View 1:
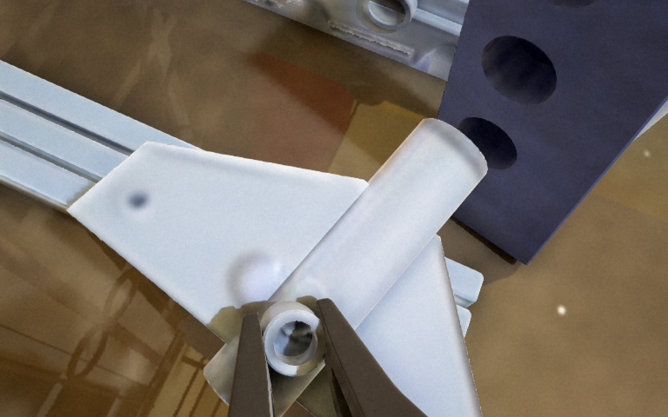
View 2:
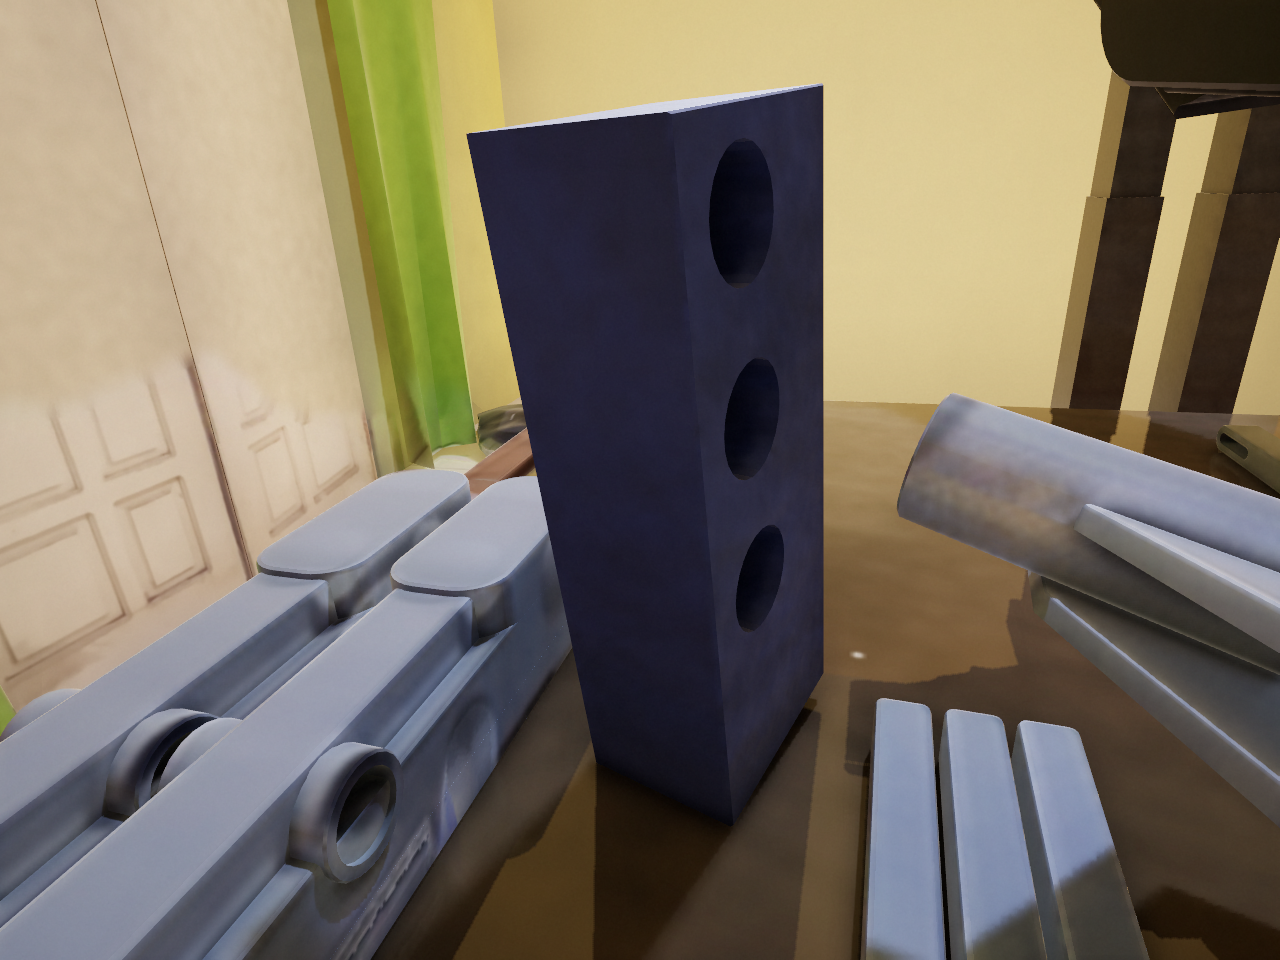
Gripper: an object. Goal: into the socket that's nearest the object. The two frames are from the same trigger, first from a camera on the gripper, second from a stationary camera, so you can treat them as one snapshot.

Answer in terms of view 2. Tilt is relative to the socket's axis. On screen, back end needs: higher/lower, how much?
Higher, 12°
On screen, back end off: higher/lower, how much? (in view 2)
Lower, 12°
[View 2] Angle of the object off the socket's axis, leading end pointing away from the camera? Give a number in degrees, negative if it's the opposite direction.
-3
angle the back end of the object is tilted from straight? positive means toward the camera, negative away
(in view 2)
-3°
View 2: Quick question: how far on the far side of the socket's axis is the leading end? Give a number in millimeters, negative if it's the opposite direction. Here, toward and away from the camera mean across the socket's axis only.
0.8
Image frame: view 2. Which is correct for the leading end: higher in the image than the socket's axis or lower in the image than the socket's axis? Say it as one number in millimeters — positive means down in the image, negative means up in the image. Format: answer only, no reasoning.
1.8
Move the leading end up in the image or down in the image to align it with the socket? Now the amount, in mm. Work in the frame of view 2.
up, 1.8 mm
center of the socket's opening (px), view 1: [517, 71]
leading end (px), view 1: [454, 146]
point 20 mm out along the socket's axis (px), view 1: [480, 114]
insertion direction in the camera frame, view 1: [0.63, -0.69, 0.35]
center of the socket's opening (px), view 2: [753, 419]
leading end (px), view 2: [924, 454]
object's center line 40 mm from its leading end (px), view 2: [1188, 553]
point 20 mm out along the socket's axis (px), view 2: [854, 434]
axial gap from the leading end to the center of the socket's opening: 32.4 mm
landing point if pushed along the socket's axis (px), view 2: [753, 428]
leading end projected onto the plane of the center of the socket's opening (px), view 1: [515, 75]
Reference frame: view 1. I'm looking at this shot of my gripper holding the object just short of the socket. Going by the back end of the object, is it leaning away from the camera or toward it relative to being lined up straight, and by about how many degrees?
Away from the camera, 13°
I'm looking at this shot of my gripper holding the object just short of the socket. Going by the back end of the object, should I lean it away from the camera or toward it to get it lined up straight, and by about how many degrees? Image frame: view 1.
Toward the camera, 13°
